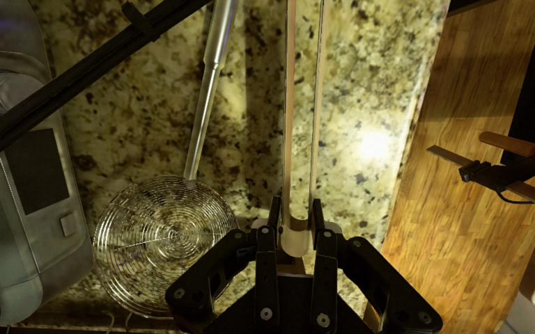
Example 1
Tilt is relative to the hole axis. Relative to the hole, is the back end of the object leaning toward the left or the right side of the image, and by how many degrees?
Toward the left side, 4 degrees
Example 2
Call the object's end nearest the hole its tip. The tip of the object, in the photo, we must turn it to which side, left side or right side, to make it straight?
left
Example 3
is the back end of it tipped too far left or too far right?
left
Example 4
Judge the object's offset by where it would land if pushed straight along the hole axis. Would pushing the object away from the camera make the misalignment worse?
No
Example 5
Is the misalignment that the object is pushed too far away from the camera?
No
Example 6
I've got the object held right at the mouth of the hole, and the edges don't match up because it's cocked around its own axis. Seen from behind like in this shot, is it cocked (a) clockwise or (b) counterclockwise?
a
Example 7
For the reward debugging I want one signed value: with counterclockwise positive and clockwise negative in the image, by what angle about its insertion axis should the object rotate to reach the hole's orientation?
20°
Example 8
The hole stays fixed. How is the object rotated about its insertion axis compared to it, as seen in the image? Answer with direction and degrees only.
clockwise 20 degrees
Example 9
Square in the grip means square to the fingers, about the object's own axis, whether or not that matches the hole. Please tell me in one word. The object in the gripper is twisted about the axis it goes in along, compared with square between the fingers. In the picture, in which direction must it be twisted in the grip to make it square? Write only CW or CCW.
CCW
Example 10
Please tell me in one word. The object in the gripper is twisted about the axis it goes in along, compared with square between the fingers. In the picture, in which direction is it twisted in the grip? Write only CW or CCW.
CW
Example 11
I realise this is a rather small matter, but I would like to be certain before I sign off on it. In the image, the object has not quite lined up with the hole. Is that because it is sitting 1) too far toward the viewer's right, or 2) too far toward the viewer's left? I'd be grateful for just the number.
1
